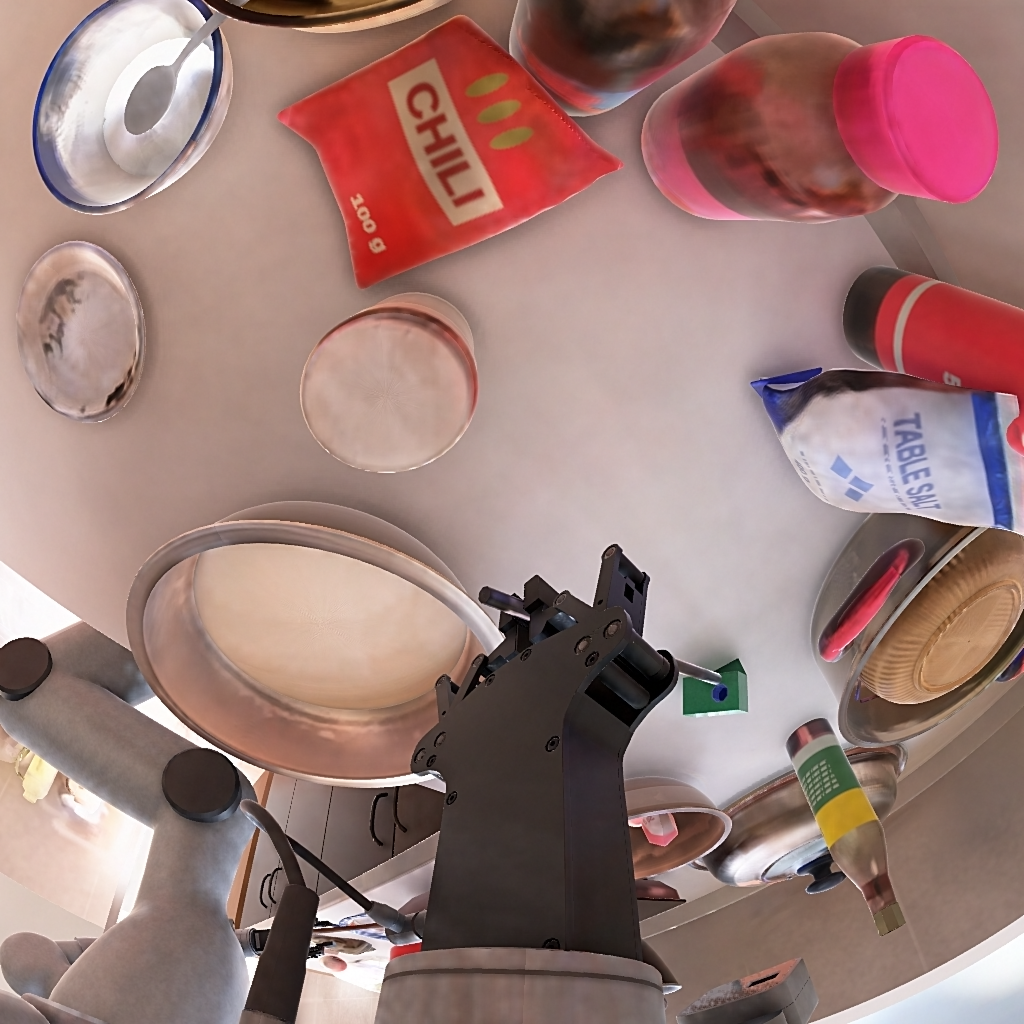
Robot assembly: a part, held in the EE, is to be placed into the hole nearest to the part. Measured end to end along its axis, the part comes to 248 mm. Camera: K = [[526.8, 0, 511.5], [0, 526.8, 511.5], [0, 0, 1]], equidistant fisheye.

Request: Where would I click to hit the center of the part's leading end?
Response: (717, 679)
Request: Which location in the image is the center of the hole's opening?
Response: (719, 692)
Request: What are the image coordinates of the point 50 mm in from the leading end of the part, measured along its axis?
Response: (693, 671)
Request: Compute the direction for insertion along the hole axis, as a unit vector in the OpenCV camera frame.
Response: [0.63, 0.40, 0.66]
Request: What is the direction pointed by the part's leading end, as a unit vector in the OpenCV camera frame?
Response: [0.64, 0.37, 0.67]
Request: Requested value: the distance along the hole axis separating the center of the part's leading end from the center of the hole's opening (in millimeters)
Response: 15.3 mm
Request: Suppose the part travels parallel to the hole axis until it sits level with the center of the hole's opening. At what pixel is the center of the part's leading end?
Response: (723, 681)
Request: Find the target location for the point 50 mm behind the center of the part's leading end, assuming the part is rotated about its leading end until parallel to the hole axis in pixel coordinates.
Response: (693, 668)
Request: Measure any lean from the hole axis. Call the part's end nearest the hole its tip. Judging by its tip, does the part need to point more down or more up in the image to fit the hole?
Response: down
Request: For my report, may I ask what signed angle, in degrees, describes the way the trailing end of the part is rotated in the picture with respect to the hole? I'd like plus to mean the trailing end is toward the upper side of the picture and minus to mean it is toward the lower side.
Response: -2°
